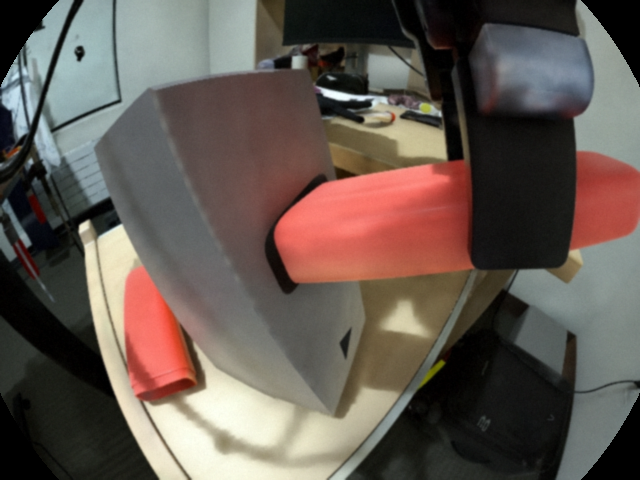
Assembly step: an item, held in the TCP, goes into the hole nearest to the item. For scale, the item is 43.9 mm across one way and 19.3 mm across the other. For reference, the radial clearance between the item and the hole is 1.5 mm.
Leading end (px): (314, 224)
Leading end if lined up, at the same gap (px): (314, 225)
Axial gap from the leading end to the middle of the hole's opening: 2.0 mm
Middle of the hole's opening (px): (308, 225)
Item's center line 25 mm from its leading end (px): (392, 212)
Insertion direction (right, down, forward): [-0.91, -0.01, 0.42]
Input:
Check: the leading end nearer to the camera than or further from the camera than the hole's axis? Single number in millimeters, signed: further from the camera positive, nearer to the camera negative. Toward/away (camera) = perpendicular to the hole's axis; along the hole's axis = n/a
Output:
-0.1
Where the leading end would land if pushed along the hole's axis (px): (308, 224)
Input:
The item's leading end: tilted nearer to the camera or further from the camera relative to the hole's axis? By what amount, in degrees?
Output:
1 degree further
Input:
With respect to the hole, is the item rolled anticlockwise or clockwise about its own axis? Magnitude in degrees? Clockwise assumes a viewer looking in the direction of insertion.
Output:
8 degrees clockwise
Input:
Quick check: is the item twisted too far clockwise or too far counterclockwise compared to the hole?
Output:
clockwise
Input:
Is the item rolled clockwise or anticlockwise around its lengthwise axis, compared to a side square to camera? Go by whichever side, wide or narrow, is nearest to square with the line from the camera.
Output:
Anticlockwise
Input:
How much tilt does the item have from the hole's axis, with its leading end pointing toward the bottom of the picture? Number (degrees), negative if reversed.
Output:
7
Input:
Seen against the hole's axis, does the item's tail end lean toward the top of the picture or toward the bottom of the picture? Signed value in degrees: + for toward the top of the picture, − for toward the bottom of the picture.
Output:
7
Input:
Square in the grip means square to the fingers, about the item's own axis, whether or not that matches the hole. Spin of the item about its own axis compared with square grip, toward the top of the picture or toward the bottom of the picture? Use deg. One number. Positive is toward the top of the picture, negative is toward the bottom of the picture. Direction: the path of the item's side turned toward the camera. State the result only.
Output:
-7
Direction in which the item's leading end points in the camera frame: [-0.89, 0.11, 0.44]
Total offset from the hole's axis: 0.2 mm
